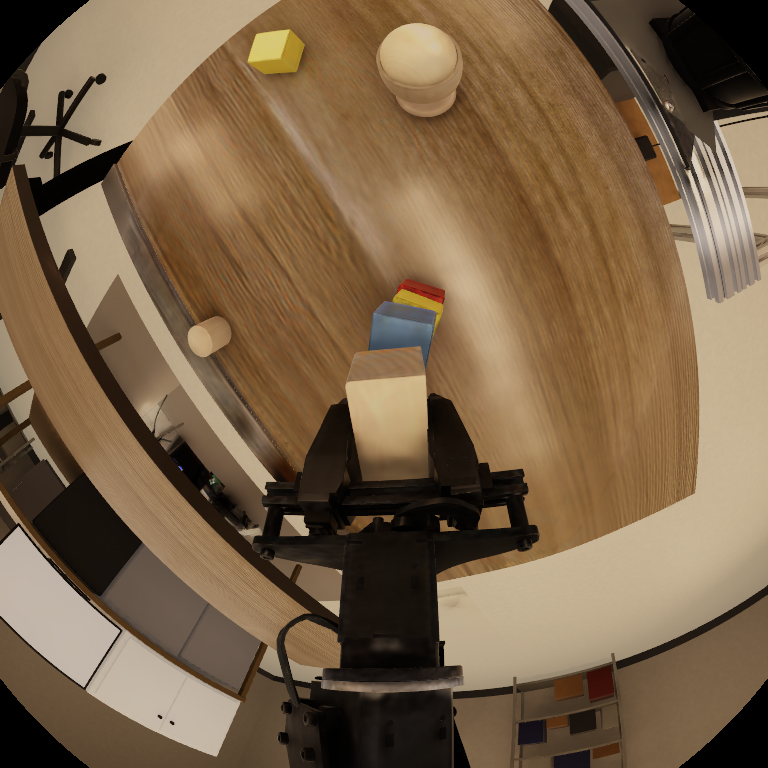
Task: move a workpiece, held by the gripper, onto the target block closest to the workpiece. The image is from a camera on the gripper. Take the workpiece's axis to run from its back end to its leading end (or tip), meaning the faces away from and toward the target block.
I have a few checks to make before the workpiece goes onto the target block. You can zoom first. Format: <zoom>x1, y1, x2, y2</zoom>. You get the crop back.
<zoom>280, 260, 520, 500</zoom>
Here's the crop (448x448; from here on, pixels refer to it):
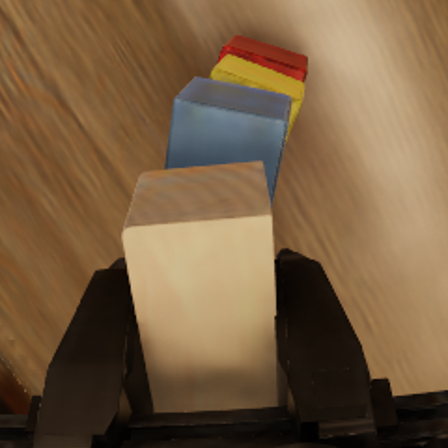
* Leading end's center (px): (211, 277)
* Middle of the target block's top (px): (213, 215)
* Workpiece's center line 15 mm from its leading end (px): (209, 310)
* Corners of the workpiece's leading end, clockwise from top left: (137, 170), (263, 161), (273, 366), (168, 371)
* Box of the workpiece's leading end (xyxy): [137, 161, 273, 371]
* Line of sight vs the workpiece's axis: 31 degrees
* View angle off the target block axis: 26 degrees
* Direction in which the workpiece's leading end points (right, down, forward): [0.05, -0.45, 0.89]
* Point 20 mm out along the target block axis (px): (200, 248)
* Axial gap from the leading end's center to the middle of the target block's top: 17.3 mm
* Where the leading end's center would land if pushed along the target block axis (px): (221, 246)
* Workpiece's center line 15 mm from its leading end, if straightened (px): (200, 308)

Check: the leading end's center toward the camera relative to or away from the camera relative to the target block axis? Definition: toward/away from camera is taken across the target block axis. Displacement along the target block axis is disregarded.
Away

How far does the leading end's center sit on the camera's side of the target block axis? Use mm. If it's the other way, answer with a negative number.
-8.3

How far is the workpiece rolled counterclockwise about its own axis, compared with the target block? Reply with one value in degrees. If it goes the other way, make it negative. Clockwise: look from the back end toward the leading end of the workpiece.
14

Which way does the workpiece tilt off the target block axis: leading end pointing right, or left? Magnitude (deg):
Left, 8 degrees

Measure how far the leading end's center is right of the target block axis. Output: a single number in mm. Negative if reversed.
4.9

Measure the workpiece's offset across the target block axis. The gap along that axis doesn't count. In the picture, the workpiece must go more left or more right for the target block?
More left

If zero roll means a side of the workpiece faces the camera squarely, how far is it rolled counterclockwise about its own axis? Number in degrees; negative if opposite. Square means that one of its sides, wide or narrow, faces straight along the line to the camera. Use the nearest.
7
